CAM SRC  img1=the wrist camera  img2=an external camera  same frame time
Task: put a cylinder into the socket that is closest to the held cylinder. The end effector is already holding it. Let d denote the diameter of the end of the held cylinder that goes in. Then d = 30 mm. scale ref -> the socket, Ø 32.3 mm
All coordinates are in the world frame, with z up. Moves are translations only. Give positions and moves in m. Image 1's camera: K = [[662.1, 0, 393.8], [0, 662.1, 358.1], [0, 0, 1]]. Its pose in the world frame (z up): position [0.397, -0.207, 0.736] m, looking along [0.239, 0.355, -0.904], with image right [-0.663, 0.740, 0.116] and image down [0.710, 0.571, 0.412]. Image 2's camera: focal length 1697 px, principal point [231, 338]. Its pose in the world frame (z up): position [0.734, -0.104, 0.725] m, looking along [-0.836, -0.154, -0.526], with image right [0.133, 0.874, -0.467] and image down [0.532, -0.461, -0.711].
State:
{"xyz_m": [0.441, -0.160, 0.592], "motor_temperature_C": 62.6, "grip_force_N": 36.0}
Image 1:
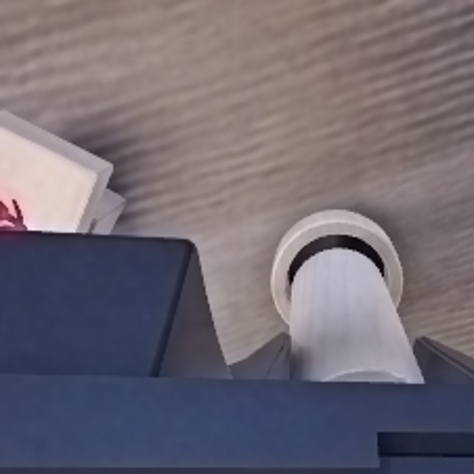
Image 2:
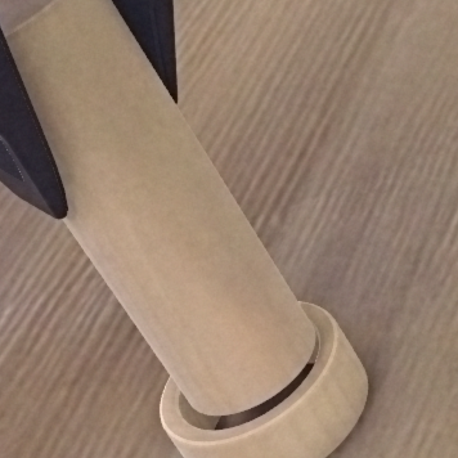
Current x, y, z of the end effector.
[0.441, -0.160, 0.592]
